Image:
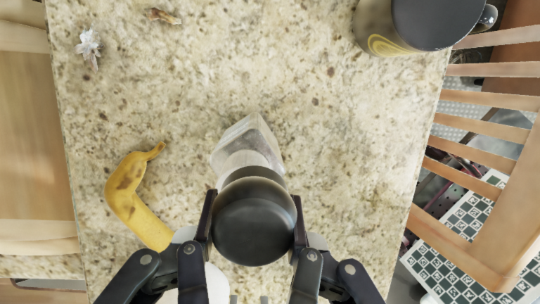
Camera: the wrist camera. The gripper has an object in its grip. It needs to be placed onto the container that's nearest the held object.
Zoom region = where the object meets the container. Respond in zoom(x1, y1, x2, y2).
zoom(220, 140, 360, 280)
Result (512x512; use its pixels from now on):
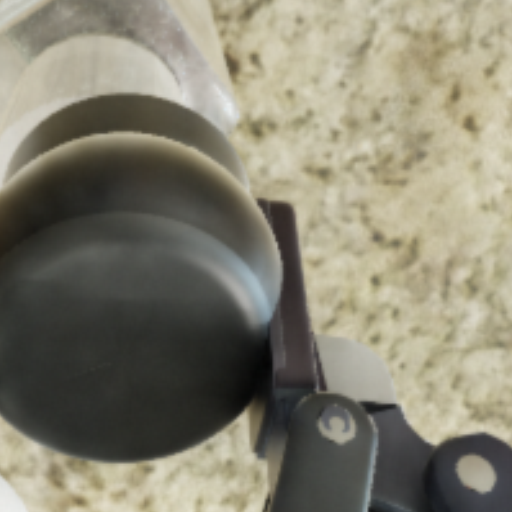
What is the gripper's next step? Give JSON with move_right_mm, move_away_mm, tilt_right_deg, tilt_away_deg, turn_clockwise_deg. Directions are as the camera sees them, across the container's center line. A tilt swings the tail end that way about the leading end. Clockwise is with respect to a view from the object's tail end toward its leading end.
{"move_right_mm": -7.3, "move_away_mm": 0.2, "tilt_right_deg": 0, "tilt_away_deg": -5, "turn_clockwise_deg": 0}
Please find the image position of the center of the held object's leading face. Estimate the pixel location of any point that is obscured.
(126, 205)
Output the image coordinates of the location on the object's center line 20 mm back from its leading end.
(124, 266)
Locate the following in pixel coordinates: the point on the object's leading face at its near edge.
(135, 92)
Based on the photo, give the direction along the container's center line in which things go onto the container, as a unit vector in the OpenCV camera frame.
[-0.04, -0.28, 0.96]
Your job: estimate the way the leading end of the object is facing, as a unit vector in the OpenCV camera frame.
[-0.04, -0.37, 0.93]
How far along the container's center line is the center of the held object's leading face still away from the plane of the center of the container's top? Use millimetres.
2.8 mm
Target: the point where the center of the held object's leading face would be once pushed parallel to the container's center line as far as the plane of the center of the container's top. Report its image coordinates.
(126, 198)
